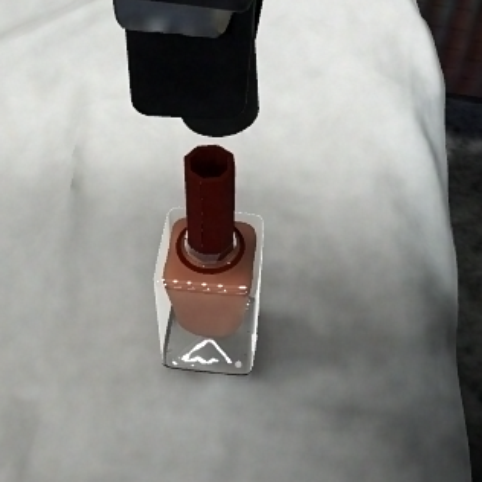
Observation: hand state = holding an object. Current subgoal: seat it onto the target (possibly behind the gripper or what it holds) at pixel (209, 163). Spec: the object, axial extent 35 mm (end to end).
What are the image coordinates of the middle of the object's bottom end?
(220, 110)

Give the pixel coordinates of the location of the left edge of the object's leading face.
(181, 113)

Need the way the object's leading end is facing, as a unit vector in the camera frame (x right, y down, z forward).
[0.06, 0.70, 0.72]

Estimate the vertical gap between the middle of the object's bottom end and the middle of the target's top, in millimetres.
19

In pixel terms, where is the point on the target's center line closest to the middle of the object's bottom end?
(208, 102)

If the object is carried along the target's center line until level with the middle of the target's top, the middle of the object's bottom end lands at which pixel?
(219, 171)

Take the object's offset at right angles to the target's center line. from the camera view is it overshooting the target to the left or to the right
to the right

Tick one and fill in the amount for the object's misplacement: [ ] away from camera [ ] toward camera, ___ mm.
Toward camera, 3 mm

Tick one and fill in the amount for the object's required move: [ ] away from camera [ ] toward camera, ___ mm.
Away from camera, 3 mm
